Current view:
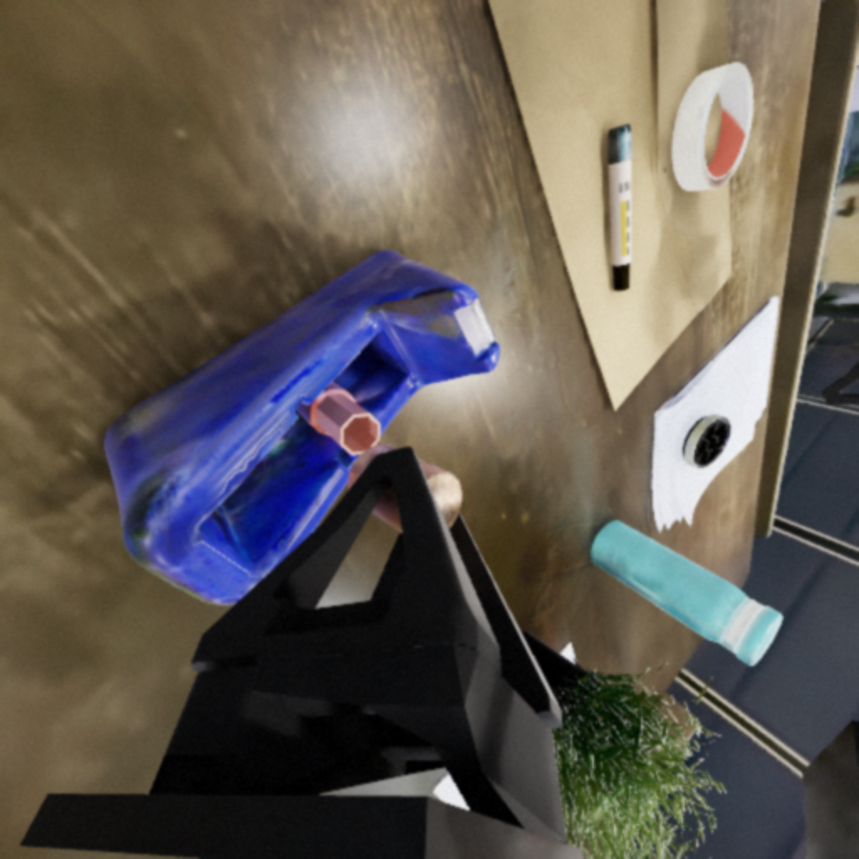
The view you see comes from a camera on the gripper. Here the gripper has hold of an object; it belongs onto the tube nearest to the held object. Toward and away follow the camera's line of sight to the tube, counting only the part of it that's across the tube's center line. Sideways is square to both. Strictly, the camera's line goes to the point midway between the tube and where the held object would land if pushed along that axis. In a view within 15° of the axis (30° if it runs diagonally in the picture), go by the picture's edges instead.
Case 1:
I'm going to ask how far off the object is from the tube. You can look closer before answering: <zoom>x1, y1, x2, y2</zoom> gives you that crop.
<zoom>260, 360, 430, 530</zoom>
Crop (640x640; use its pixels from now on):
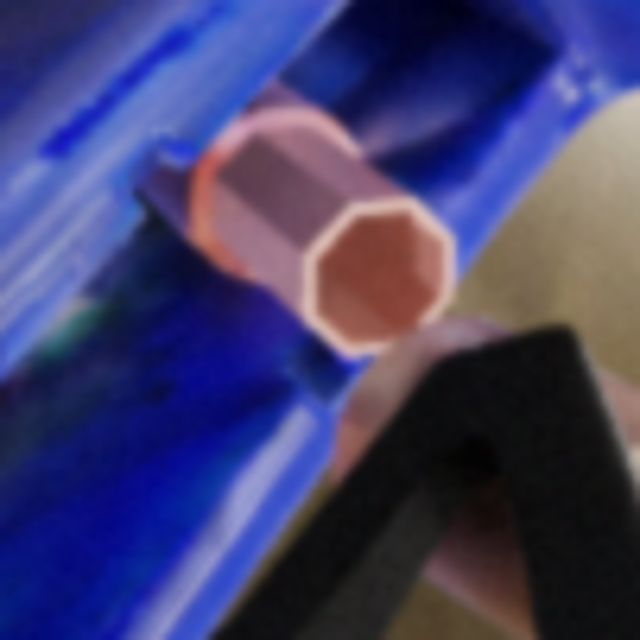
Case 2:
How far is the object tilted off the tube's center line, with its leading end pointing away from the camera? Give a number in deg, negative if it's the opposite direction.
-3
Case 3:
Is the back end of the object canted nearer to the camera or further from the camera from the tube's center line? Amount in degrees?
further, 3 degrees
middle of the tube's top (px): (380, 278)
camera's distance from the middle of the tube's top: 18.8 cm
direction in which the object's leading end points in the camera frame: [-0.67, -0.24, 0.70]
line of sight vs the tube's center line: 32 degrees
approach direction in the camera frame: [-0.55, -0.33, 0.77]
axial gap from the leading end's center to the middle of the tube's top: 26.1 mm
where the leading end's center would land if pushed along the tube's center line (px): (337, 340)
